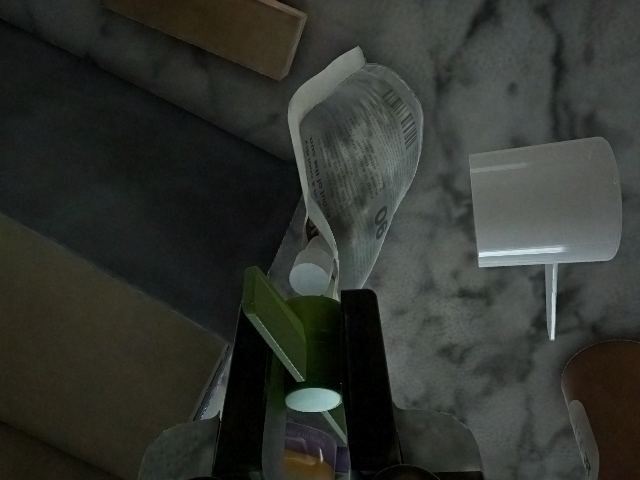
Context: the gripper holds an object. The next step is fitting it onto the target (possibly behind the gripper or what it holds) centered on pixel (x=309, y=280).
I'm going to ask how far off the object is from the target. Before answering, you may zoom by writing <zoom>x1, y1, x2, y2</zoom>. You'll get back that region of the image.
<zoom>210, 240, 400, 430</zoom>
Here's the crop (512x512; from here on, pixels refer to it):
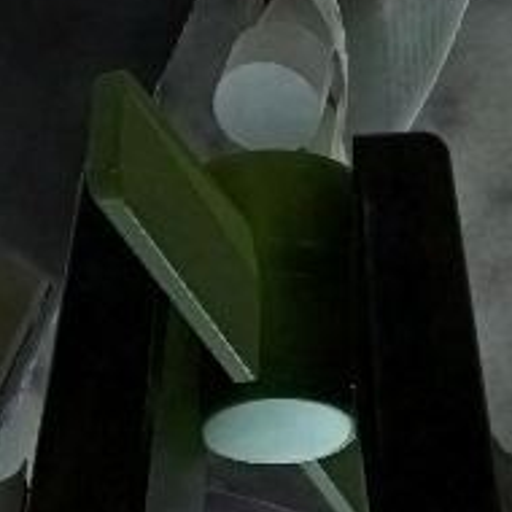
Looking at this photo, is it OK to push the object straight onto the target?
No. Swing the object's back end 16 deg to the left and 17 deg nearer to the camera, pivoting on its leading end. Shift the object 2.6 mm to the left and 1.1 mm further from the camera. Then slide it straight on.
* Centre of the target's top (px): (267, 109)
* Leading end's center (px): (271, 194)
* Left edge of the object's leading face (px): (166, 184)
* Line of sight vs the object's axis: 57 deg
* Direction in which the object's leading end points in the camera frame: [-0.02, -0.76, 0.65]
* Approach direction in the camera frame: [0.17, -0.48, 0.86]
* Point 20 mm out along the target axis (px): (218, 248)
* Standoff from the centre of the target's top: 12.9 mm
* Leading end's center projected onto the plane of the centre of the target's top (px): (298, 109)
